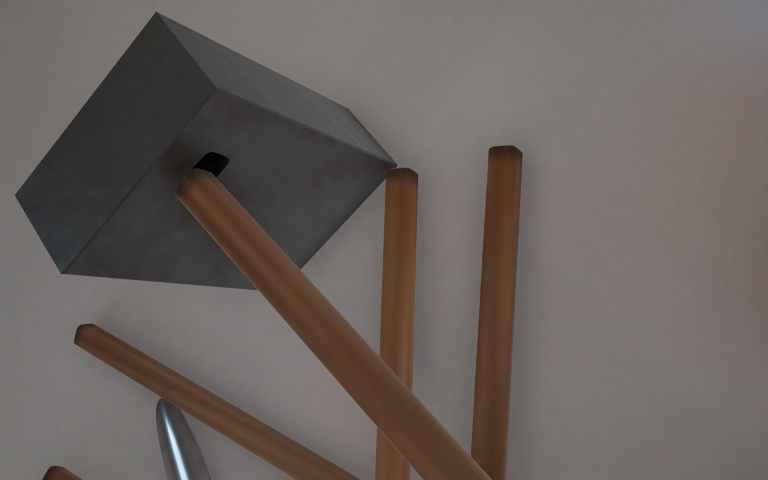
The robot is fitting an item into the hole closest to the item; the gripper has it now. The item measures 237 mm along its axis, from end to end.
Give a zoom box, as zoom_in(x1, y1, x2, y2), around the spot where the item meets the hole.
zoom_in(80, 110, 240, 270)
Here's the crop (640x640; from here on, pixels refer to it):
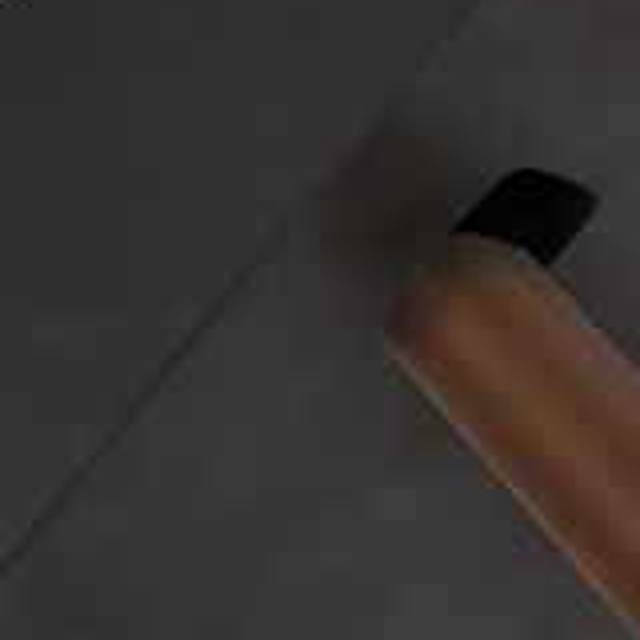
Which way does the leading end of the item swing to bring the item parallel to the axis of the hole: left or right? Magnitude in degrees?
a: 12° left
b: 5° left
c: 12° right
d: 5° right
d
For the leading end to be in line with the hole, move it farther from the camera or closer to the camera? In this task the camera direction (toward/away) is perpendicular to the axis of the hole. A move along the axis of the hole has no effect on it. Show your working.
Leading end at [447, 287], hole at [514, 234]
Gap along the axis ≈ 2.2 mm
Pushed straight in, it lands at [426, 258]
Its miss has a component of 29.9 px closer to the camera
Scale that way ≈ 11.08 px/mm
Offset = 29.9 / 11.08 = 2.7 mm
So: farther
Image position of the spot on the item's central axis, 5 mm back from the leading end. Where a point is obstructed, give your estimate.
[502, 349]
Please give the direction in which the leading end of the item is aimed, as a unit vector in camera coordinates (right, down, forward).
[-0.65, -0.66, 0.38]
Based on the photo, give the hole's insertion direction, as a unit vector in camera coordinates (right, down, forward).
[-0.59, -0.71, 0.39]
